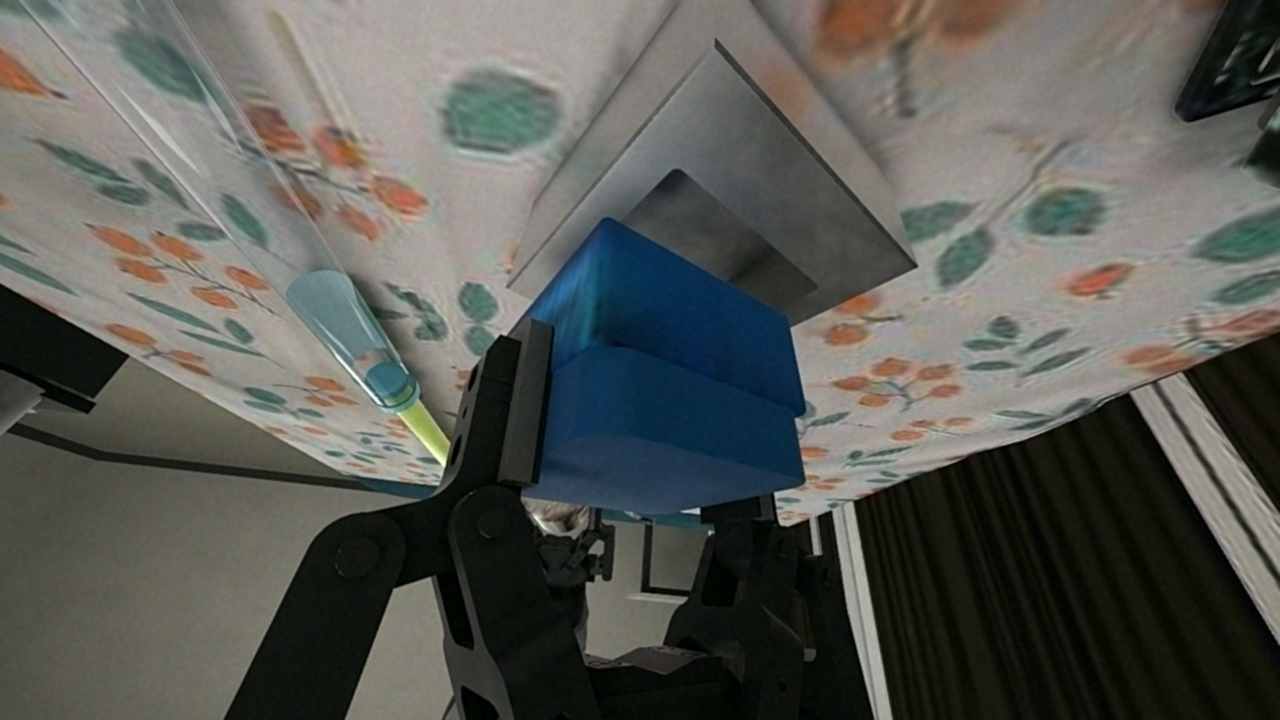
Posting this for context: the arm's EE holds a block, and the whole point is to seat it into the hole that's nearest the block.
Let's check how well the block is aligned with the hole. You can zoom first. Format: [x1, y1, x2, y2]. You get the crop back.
[350, 30, 940, 620]
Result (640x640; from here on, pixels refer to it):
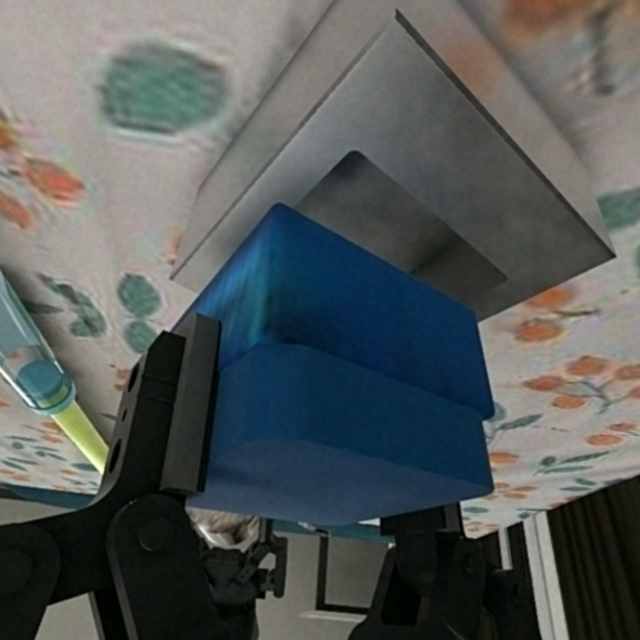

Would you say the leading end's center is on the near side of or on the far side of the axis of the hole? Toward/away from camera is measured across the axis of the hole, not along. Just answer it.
Near side

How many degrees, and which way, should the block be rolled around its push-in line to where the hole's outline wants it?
3° clockwise.

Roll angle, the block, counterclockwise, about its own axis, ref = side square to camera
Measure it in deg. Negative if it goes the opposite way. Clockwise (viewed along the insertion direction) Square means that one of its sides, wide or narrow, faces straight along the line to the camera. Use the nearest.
-35

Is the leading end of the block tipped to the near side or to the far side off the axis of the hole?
Near side

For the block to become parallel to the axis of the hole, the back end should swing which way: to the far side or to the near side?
Near side

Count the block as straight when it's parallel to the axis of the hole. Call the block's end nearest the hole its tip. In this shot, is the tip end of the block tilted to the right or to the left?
It's tilted to the left.

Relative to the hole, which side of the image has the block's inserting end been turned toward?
Left
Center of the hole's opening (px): [359, 280]
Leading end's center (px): [314, 321]
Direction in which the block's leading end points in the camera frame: [0.01, -0.87, 0.49]

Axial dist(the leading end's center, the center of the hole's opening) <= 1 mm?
No
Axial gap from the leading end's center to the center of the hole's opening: 21.3 mm
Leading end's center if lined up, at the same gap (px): [357, 335]
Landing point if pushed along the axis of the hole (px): [319, 265]
